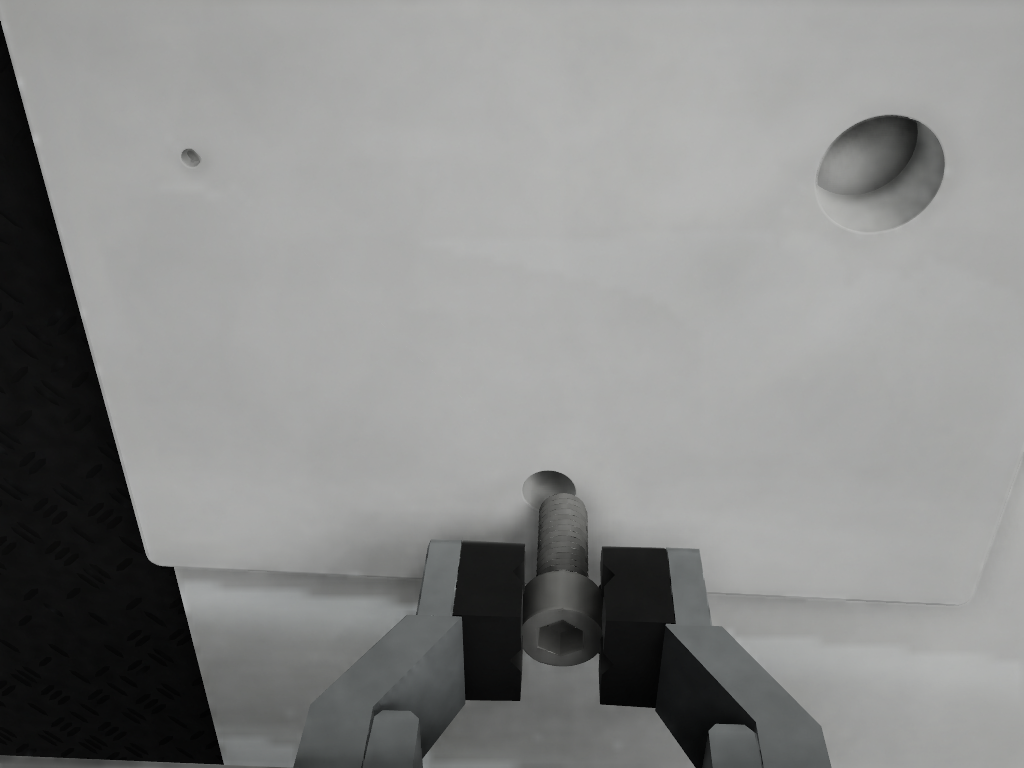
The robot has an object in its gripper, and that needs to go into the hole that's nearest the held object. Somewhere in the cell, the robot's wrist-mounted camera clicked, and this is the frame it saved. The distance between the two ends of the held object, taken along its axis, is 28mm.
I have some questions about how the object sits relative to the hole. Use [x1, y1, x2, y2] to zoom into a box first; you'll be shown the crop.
[430, 460, 670, 700]
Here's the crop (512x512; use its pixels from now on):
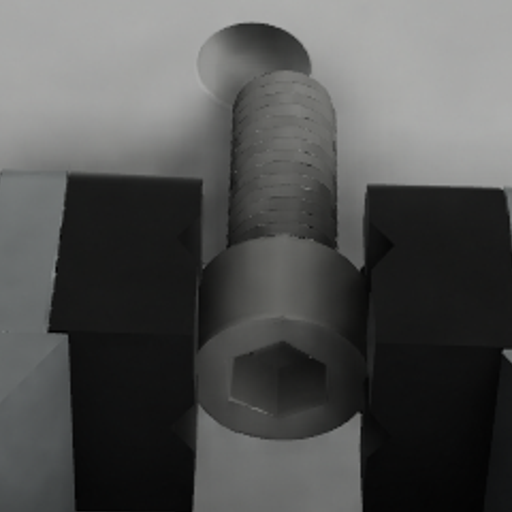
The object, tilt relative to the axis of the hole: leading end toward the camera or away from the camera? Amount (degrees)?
toward, 1.2°
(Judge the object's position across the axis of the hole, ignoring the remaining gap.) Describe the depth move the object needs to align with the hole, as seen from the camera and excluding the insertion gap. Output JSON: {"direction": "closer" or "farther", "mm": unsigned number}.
{"direction": "closer", "mm": 3}
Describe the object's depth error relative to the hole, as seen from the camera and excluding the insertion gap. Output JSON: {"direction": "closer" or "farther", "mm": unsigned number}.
{"direction": "farther", "mm": 3}
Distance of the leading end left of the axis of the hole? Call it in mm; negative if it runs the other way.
-3
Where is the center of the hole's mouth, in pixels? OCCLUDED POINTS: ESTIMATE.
[253, 68]
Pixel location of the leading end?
[284, 109]
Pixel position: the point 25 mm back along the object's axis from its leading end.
[280, 347]
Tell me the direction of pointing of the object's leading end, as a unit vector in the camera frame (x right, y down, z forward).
[0.05, -0.57, 0.82]
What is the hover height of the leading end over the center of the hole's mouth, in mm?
1 mm
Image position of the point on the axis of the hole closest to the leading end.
[252, 79]
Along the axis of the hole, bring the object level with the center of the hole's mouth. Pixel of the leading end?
[285, 98]
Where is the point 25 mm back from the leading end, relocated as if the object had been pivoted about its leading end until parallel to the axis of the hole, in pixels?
[275, 341]
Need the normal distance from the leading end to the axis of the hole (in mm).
4 mm
